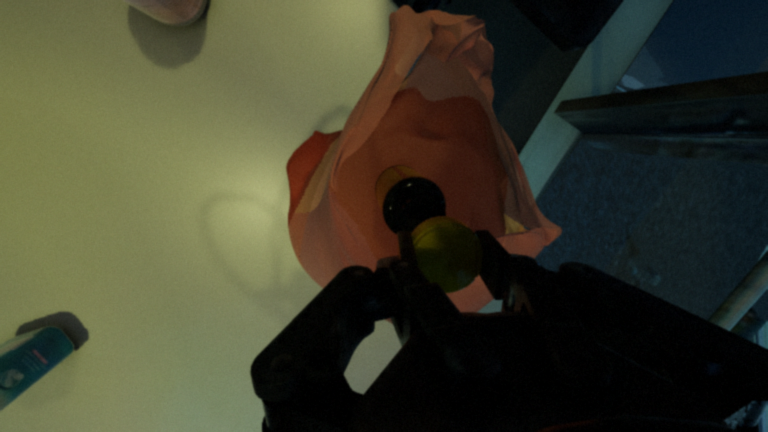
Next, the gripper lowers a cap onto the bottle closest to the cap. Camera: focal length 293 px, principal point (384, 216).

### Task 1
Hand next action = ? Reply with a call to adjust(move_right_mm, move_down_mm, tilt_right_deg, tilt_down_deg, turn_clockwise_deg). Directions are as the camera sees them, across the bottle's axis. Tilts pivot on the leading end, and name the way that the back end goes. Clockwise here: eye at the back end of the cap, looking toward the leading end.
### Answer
adjust(-2.5, -6.8, 5, -2, 0)
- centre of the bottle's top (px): (423, 219)
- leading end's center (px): (441, 248)
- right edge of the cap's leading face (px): (475, 248)
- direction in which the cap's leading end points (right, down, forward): [-0.02, -0.33, 0.95]
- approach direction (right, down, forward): [-0.11, -0.29, 0.95]
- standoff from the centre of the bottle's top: 35 mm
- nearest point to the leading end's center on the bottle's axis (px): (437, 237)
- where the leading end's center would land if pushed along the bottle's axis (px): (426, 228)
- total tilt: 5.5°
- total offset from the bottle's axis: 7 mm
